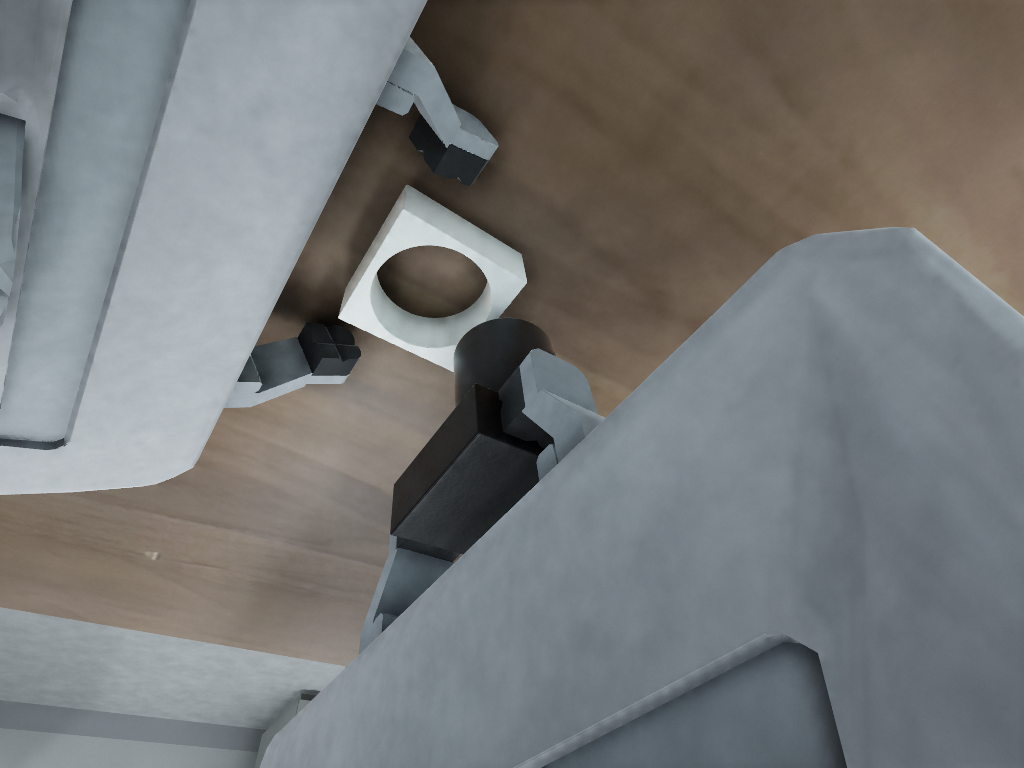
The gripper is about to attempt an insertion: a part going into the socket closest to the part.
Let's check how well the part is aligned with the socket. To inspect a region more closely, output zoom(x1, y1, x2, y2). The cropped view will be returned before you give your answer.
zoom(240, 180, 630, 570)
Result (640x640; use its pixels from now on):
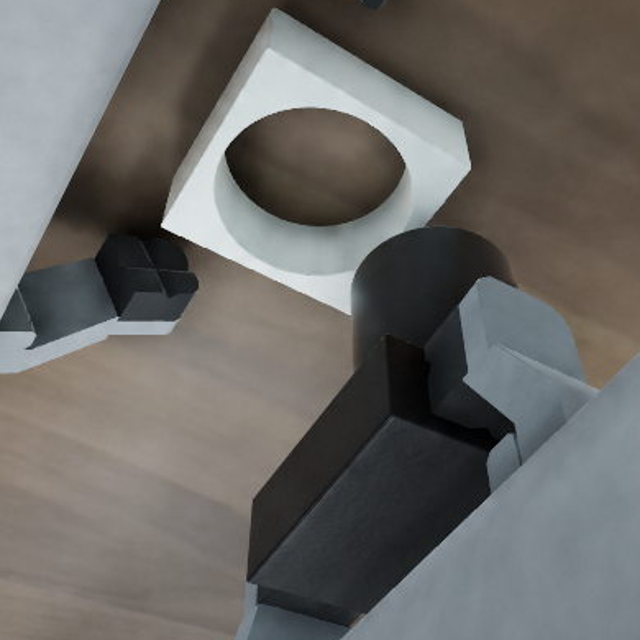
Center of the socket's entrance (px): (314, 197)
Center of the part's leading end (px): (433, 293)
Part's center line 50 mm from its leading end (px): (458, 471)
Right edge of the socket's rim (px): (413, 194)
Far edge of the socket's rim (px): (322, 275)
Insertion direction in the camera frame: [-0.09, -0.66, 0.75]
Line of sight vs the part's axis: 39 deg
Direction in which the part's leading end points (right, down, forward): [-0.10, -0.66, 0.74]
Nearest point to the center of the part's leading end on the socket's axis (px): (313, 223)
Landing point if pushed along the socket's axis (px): (430, 266)

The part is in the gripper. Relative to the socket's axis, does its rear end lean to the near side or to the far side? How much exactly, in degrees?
0 deg

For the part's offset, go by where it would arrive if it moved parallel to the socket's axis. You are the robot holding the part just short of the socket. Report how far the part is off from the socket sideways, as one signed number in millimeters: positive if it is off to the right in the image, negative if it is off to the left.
+24 mm

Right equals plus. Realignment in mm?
-24 mm

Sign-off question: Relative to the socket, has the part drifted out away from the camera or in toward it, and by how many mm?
Out away from the camera, 19 mm

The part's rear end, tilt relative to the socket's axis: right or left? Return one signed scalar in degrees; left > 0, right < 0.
-1

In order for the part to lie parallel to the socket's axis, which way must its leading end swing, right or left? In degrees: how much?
Right, 1 deg
